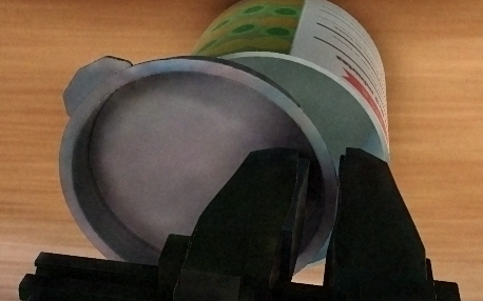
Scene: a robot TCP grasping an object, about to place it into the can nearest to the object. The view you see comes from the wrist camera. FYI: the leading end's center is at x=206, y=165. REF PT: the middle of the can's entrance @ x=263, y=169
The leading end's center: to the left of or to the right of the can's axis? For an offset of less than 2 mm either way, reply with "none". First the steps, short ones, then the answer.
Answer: Leading end at x=206, y=165, can at x=263, y=169
Gap along the axis ≈ 2.3 mm
Pushed straight in, it lands at x=208, y=160
Its miss has a component of 54.7 px to the left
Scale that way ≈ 3.99 px/mm
Offset = 54.7 / 3.99 = 13.7 mm
So: Left
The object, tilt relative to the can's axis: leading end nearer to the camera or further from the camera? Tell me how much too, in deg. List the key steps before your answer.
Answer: If it were straight, the object would be seen about 32° from end-on
It's seen about 34° from end-on
Its back end leans 34 - 32 = 2° further from the camera, so its leading end points nearer to the camera
So: Nearer, 2°
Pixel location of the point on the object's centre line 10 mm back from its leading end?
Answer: x=197, y=187
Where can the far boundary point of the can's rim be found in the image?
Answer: x=228, y=261
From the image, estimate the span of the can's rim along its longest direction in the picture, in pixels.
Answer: 242 px
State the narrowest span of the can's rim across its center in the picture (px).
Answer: 209 px
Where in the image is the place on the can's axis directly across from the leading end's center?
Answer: x=262, y=173
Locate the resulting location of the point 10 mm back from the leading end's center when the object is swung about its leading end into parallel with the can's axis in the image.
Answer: x=197, y=186
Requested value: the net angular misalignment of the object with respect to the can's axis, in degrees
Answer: 2°
